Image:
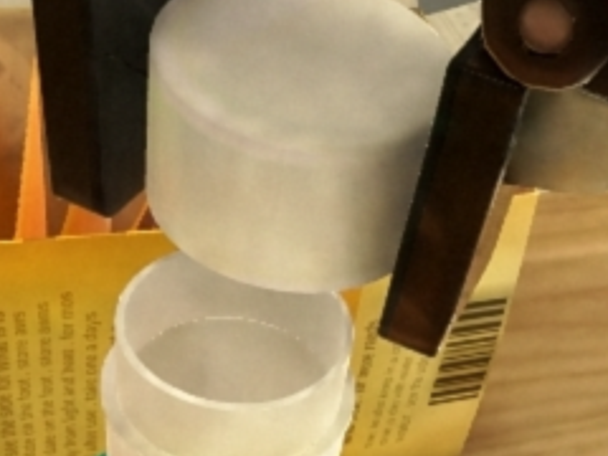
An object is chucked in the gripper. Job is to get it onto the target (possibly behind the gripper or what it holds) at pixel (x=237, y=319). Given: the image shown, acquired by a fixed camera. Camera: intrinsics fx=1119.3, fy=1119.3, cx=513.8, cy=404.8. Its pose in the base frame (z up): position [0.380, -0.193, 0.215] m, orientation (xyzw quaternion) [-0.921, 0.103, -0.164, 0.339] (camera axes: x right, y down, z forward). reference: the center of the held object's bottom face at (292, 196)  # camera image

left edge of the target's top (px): (114, 306)
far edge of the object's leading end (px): (298, 113)
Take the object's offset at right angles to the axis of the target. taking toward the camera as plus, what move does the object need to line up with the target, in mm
+1.6 mm
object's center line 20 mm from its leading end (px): (311, 45)
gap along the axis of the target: 19.6 mm
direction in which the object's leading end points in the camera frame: [-0.24, 0.65, 0.72]
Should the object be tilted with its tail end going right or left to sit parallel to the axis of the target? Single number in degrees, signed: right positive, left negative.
0
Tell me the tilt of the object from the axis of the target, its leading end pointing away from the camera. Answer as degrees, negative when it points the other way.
1
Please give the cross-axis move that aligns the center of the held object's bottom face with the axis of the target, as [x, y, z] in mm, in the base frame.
[-5.3, -0.4, 0.0]
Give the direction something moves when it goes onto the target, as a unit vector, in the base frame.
[0.00, 0.00, -1.00]
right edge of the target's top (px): (355, 332)
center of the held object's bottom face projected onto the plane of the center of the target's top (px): (278, 315)
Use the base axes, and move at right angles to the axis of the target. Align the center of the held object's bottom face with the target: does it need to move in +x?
no
